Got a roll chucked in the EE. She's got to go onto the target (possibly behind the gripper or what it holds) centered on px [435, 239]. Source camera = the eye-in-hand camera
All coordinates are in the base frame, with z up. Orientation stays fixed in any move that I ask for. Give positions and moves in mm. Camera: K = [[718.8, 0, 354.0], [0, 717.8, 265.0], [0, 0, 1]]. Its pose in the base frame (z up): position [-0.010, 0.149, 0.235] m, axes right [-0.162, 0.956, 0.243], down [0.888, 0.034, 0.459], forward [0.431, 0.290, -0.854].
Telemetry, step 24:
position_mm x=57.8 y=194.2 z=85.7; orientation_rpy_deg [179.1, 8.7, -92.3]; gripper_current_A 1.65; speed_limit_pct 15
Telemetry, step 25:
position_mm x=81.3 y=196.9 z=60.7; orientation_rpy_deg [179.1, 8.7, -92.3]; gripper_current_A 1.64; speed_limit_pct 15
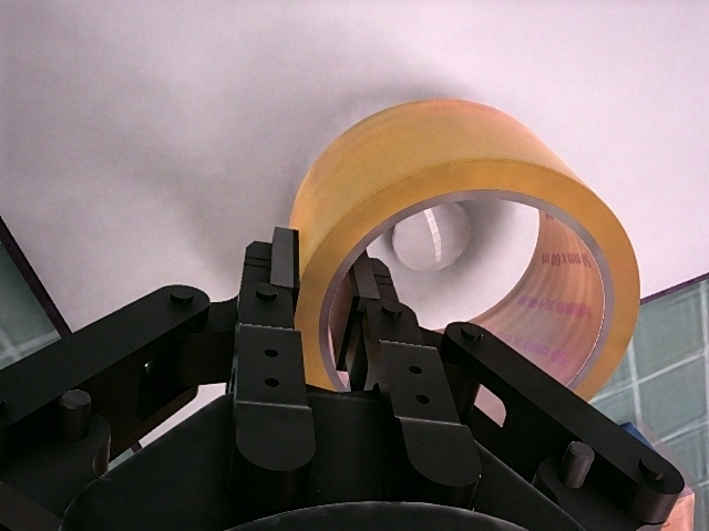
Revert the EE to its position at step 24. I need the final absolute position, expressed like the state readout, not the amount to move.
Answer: x=57.8 y=194.2 z=85.7
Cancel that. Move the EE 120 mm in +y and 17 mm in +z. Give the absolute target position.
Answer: x=81.3 y=316.9 z=77.7
